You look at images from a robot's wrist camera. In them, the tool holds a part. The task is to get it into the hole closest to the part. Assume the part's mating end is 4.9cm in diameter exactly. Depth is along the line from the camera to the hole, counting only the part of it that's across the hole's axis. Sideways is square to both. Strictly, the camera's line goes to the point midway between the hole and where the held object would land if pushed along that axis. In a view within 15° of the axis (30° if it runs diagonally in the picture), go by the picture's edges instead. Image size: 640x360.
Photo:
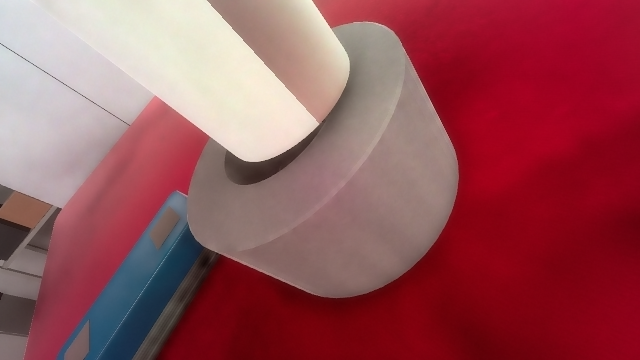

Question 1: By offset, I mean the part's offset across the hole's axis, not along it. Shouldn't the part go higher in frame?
No
